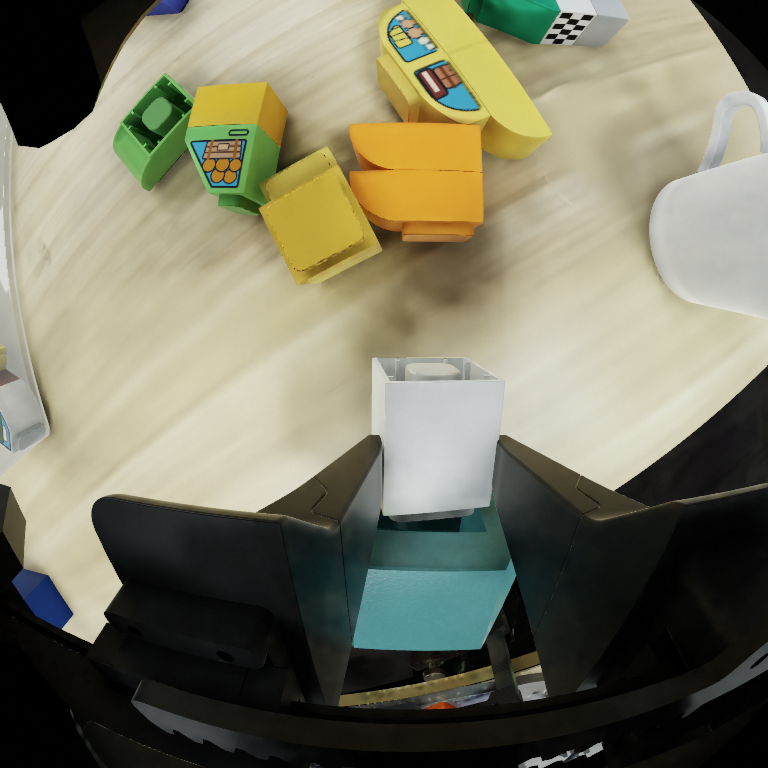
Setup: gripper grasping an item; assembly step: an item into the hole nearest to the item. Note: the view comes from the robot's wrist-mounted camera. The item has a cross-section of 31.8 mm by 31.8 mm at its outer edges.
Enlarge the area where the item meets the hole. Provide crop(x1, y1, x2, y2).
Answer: crop(330, 340, 570, 580)
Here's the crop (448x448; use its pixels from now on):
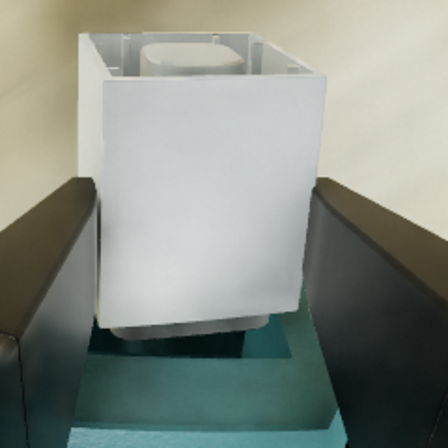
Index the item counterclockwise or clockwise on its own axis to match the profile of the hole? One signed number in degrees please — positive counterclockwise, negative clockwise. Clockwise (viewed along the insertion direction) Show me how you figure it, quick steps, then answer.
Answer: Across its leading end, its midline runs from (102, 299) to (249, 288)
Matched to the hole, that would run from (101, 292) to (252, 294)
So it's rolled about 9° counterclockwise
Answer: -9
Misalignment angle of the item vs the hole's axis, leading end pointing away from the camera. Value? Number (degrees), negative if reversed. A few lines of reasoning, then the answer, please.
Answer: Leading end at (177, 294)
30 mm back along its center line: (187, 132)
If it were straight, that would be at (193, 132)
The difference has a component of 0.3 px away from the camera
At about 2.05 px/mm, that's 0.3 / 2.05 = 0.1 mm
Its back end leans asin(0.1 / 30) = 0° that way
Answer: 0
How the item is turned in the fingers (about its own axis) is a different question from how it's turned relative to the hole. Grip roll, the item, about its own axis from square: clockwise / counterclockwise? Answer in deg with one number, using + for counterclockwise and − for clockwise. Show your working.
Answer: Across its leading end, its midline runs from (102, 299) to (249, 288)
Square in the fingers, that would run from (101, 292) to (252, 294)
So it's rolled about 10° counterclockwise
Answer: 10
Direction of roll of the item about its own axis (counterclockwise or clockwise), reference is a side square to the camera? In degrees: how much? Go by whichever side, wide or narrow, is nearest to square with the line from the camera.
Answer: Counterclockwise, 15 degrees
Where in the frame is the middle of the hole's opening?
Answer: (175, 298)
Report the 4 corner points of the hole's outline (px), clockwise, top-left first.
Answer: (80, 246), (257, 253), (292, 358), (68, 353)
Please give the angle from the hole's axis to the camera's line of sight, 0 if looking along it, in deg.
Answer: 58 degrees
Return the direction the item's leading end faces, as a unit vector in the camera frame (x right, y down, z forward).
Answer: [-0.02, 0.97, 0.26]
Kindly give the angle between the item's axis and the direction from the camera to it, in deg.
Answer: 59 degrees
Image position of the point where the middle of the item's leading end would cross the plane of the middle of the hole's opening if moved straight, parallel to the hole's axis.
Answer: (177, 298)
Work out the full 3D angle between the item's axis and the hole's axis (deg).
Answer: 2 degrees
